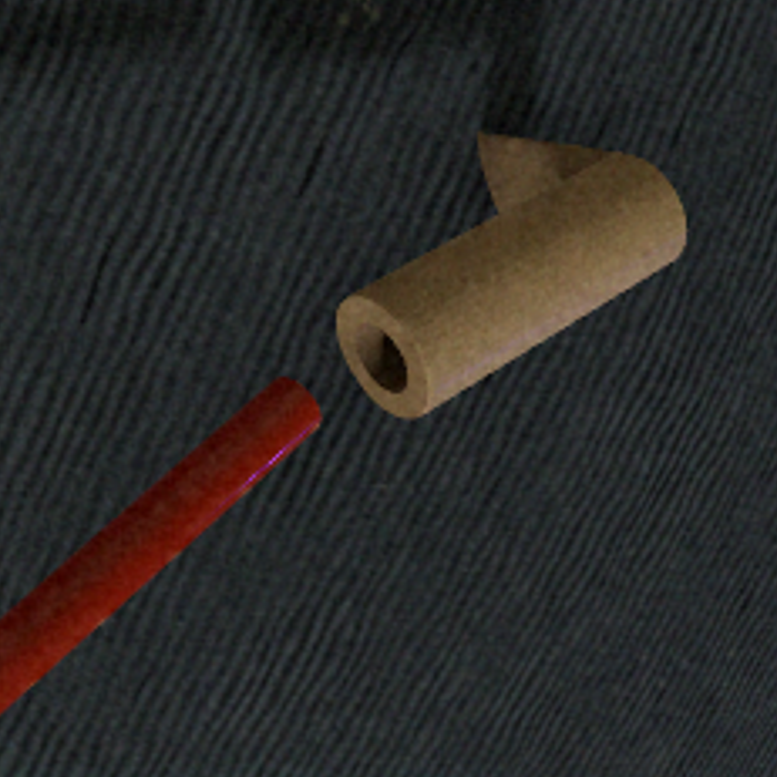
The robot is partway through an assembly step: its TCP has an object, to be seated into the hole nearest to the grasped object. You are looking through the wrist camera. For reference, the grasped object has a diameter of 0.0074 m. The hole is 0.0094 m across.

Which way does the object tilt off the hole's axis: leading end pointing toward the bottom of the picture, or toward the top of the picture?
up
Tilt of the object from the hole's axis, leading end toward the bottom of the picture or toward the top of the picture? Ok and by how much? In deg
9° up
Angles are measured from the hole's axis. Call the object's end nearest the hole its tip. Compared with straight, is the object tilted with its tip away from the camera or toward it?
It's tilted with its tip away from the camera.
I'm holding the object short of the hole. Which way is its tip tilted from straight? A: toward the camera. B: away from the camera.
B
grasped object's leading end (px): [296, 402]
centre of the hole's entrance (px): [380, 358]
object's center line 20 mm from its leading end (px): [180, 505]
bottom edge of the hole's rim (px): [401, 392]
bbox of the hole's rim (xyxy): [354, 322, 407, 393]
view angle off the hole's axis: 60°
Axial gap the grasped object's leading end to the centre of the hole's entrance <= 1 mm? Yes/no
no
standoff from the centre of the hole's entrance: 13 mm
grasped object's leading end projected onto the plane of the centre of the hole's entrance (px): [377, 355]
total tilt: 11°
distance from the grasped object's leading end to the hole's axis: 1 mm
